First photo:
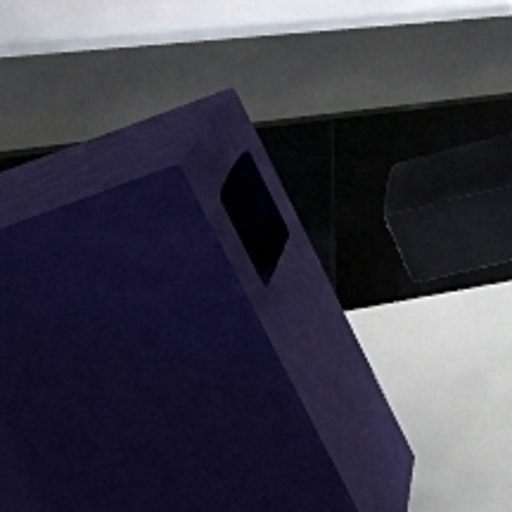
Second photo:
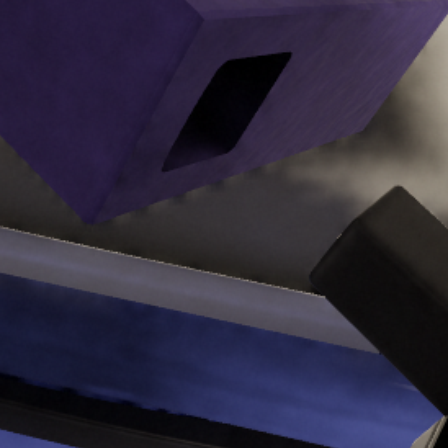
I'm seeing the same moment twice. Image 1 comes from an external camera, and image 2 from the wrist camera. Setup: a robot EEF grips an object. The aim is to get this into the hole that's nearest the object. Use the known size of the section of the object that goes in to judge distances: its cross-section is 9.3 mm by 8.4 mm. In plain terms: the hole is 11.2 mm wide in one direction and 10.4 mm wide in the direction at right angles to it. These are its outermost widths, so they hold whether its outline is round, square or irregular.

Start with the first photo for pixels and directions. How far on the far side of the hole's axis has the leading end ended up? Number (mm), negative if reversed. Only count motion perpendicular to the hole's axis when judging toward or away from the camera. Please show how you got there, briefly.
The first photo: leading end at (400, 223), hole at (255, 214)
The second photo: leading end at (351, 230), hole at (226, 111)
Let g be the gap along the axis, d the offset away from the first photo's camera, and s the offset downward in the first photo
s ≈ 5.3 mm
In the first photo it looks 11.8 mm out along the axis: 0.93 g + 0.36 d - 0.01 s = 11.8
In the second photo it looks 0.0 mm across the axis (down is positive): -0.99 d - 0.15 s = 0.0
Solving: g = 13.1 mm, d = -0.8 mm
So: -0.8
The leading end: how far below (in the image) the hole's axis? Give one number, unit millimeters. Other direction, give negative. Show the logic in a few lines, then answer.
Leading end at (400, 223), hole at (255, 214)
Gap along the axis ≈ 13.0 mm
Pushed straight in, it lands at (270, 269)
Its miss has a component of 57.1 px toward the bottom of the picture
Scale that way ≈ 10.73 px/mm
Offset = 57.1 / 10.73 = 5.3 mm
So: 5.3
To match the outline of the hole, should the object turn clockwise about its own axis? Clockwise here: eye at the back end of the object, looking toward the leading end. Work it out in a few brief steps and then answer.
Across its leading end, its midline runs from (385, 186) to (415, 258)
Matched to the hole, that would run from (385, 183) to (415, 262)
So it's rolled about 9° anticlockwise
So: yes
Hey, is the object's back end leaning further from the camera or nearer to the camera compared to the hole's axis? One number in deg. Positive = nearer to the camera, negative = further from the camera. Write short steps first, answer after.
If it were straight, the object would be seen about 75° from end-on
It's seen about 75° from end-on
Its back end leans 75 - 75 = 0°
So: 0
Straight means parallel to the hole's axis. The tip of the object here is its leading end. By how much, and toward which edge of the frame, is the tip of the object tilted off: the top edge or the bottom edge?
5° toward the top edge
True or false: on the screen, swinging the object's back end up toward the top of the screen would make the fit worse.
False
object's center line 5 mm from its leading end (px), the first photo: (452, 209)
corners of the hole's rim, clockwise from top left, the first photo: (246, 144), (290, 233), (266, 290), (216, 192)
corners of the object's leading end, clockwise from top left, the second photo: (352, 219), (399, 179), (350, 239), (301, 281)
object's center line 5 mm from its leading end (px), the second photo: (394, 270)
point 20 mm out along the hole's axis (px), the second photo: (407, 284)
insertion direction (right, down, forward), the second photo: [-0.71, -0.69, 0.15]
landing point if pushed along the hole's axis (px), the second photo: (244, 127)
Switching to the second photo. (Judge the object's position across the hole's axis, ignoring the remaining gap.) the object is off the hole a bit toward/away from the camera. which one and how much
away, 5.4 mm
